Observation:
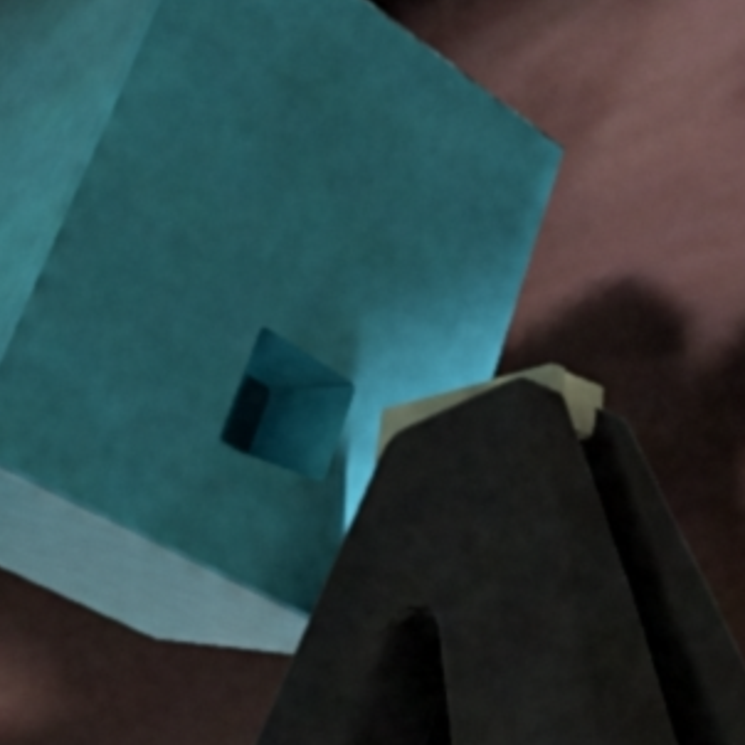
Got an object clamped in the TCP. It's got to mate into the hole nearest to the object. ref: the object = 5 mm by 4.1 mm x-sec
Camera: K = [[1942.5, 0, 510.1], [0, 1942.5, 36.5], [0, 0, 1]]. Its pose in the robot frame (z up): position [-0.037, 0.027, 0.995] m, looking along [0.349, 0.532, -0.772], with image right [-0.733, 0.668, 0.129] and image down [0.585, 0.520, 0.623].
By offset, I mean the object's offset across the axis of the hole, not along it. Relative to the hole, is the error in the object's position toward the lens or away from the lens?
Away from the lens
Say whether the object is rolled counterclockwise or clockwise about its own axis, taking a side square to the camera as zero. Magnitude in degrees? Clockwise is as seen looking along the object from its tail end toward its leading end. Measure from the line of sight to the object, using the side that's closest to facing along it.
clockwise, 26°
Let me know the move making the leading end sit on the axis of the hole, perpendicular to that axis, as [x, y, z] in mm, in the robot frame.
[-0.5, -4.3, -0.8]
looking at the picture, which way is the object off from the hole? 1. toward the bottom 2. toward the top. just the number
1
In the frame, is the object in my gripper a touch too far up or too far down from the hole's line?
down
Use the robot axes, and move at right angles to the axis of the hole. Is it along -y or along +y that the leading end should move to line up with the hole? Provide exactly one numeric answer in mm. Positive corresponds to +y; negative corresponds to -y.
-4.3
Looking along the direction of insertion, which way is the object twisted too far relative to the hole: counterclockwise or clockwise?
counterclockwise
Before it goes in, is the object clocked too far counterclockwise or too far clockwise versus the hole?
counterclockwise
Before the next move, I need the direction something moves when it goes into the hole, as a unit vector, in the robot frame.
[0.84, 0.00, -0.54]
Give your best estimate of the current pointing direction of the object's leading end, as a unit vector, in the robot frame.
[0.90, 0.07, -0.43]
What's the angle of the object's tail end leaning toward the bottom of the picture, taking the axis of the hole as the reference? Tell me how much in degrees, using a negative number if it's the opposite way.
-8
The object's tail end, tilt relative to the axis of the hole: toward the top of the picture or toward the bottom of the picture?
up
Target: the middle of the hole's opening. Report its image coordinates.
(290, 410)
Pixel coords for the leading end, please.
(403, 446)
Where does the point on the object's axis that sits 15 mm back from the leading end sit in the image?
(549, 411)
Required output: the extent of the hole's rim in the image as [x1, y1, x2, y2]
[221, 326, 353, 480]
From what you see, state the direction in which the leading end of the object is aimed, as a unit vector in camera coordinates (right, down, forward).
[-0.67, 0.30, 0.68]
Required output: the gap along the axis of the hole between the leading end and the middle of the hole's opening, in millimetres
8.5 mm
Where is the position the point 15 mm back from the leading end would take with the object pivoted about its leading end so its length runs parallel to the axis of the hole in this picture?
(552, 444)
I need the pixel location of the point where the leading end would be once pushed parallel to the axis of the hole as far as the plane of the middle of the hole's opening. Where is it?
(328, 447)
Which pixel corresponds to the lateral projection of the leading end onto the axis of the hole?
(364, 407)
